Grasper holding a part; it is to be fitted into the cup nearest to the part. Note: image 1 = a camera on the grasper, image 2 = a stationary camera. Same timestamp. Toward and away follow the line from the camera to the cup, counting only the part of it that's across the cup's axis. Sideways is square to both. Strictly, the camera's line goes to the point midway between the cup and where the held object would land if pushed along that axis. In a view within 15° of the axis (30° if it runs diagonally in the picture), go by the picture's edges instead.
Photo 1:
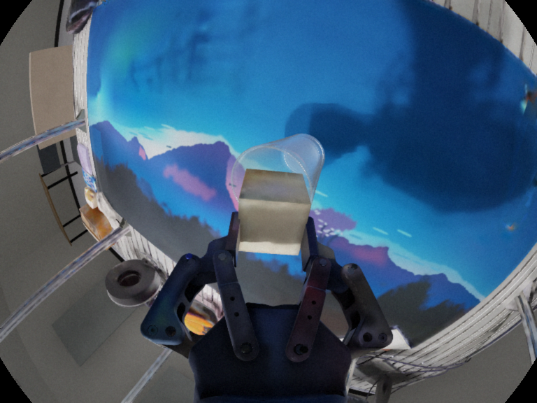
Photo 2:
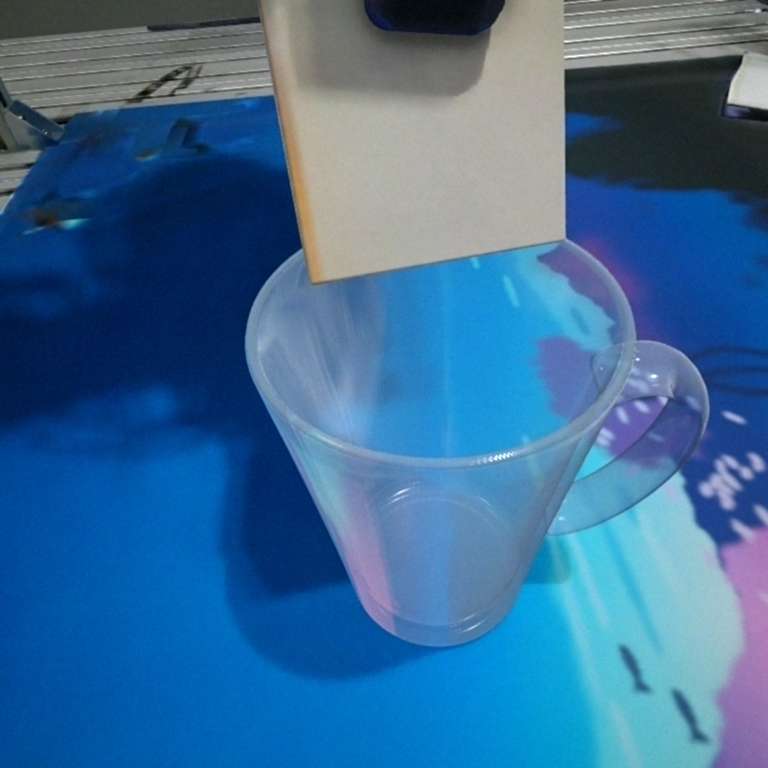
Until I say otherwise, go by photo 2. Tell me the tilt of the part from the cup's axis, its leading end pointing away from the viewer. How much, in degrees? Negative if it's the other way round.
-22.9
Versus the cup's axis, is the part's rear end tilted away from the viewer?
yes
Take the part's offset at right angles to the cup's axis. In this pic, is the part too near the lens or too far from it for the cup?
Too far
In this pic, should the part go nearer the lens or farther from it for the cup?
Nearer
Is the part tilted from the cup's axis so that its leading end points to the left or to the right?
right
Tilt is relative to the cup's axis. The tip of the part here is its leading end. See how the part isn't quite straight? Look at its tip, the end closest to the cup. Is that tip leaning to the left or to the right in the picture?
Right
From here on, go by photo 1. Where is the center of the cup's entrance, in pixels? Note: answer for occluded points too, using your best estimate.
x=268, y=189
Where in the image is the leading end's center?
x=271, y=195
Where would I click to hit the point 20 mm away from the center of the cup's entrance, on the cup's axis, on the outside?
x=259, y=198
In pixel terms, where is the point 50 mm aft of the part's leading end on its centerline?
x=271, y=229
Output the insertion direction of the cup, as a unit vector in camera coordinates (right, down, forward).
[0.41, -0.45, 0.79]
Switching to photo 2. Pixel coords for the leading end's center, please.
x=414, y=243
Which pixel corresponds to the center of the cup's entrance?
x=435, y=308
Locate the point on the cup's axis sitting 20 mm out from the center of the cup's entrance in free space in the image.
x=435, y=235
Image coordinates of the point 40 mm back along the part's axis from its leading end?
x=391, y=46
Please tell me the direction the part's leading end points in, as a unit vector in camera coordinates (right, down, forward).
[0.14, 0.91, 0.40]
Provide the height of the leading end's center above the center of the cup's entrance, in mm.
13 mm
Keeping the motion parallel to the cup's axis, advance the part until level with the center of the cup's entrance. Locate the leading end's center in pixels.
x=415, y=288
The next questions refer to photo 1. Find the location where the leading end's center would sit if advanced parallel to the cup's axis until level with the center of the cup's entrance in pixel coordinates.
x=276, y=189
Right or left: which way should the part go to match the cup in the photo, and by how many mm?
Left, 6 mm
